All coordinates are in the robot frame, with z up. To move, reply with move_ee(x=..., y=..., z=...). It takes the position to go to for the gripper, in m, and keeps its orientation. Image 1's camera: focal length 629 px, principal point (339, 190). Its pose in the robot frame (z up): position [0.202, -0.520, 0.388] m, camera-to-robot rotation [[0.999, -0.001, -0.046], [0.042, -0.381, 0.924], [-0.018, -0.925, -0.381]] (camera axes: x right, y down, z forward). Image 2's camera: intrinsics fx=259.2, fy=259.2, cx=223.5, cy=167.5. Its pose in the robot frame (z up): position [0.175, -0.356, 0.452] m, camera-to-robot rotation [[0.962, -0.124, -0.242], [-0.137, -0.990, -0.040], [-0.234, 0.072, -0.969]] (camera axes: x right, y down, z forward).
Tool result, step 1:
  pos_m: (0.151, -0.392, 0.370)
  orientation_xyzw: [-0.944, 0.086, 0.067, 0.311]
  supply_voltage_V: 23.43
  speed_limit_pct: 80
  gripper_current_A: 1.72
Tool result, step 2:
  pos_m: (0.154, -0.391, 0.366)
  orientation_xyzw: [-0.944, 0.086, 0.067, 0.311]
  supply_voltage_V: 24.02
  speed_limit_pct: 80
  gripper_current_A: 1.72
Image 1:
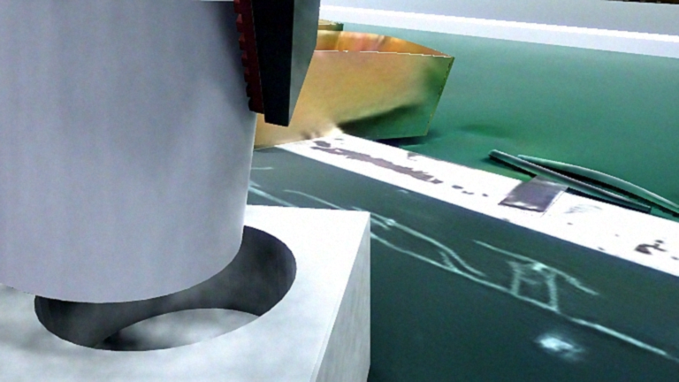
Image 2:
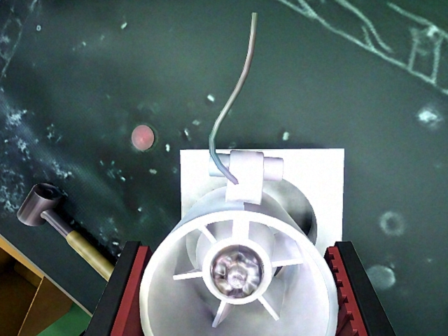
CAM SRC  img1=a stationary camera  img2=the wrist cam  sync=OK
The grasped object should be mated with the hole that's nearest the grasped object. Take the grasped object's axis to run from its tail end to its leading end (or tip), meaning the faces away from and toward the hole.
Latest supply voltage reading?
24.02 V

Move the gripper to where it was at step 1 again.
move_ee(x=0.151, y=-0.392, z=0.370)

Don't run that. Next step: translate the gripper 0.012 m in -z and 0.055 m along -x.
move_ee(x=0.099, y=-0.391, z=0.354)
